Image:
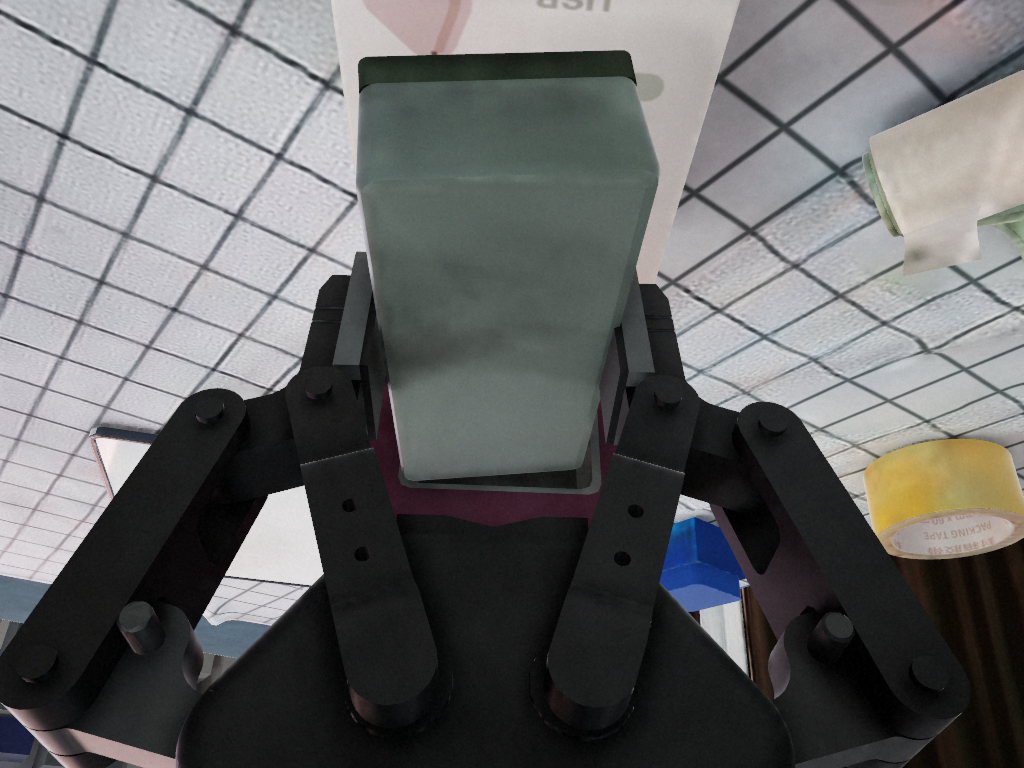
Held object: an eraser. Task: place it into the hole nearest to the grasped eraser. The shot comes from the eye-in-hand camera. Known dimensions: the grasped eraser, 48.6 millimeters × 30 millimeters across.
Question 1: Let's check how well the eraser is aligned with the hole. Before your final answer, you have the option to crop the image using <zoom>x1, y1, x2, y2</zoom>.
<zoom>200, 0, 830, 630</zoom>
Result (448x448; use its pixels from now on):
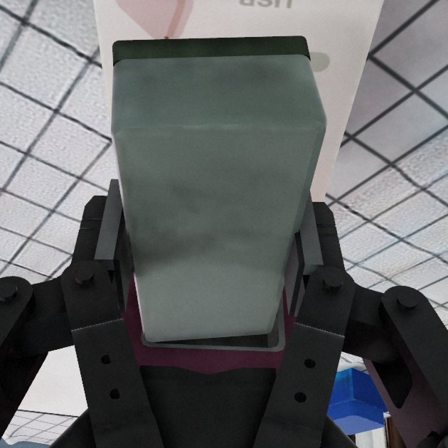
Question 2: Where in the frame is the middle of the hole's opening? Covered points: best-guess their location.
[214, 308]
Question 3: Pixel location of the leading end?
[205, 304]
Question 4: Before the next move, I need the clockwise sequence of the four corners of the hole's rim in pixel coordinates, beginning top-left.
[153, 271], [277, 276], [279, 348], [147, 343]
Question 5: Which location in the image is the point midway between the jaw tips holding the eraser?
[209, 212]
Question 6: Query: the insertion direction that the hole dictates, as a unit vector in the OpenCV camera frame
[-0.04, 0.51, 0.86]
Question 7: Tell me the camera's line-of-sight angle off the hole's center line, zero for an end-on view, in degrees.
27
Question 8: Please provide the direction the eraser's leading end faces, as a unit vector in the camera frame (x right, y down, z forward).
[-0.04, 0.52, 0.86]
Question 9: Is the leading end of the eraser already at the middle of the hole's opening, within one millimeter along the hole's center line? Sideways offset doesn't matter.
yes
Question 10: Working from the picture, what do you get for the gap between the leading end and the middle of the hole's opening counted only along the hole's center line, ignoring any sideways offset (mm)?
0.5
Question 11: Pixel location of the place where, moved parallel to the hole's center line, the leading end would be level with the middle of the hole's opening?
[205, 305]
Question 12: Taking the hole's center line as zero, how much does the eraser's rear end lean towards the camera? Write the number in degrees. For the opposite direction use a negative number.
0
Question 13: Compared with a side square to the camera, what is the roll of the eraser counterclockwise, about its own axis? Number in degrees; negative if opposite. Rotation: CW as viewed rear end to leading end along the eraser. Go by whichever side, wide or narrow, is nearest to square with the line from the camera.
7
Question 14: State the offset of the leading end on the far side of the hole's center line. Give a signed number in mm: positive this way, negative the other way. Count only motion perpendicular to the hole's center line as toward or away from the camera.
1.2
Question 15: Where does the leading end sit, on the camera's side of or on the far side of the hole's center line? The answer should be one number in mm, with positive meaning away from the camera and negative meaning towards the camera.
1.2
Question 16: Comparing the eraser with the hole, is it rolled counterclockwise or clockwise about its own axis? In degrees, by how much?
7° counterclockwise
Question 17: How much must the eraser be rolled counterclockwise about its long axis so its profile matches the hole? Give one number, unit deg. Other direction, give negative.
-7
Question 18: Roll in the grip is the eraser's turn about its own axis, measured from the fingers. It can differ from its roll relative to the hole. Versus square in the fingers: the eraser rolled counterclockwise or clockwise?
counterclockwise
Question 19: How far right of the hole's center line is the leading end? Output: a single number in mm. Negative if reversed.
-3.4
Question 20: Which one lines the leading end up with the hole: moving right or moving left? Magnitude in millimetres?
3.4 mm right
